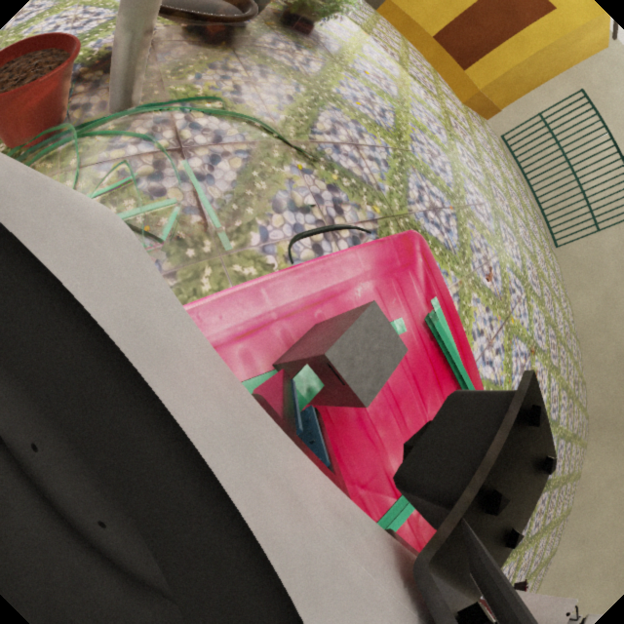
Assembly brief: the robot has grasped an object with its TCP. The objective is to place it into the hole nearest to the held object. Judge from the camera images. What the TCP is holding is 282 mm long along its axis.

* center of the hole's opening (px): (336, 374)
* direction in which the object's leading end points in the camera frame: [0.59, -0.54, 0.60]
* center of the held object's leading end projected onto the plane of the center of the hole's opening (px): (324, 365)
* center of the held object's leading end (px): (315, 374)
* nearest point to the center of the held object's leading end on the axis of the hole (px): (327, 383)

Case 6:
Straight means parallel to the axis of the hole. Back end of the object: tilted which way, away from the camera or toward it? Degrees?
Toward the camera, 4°
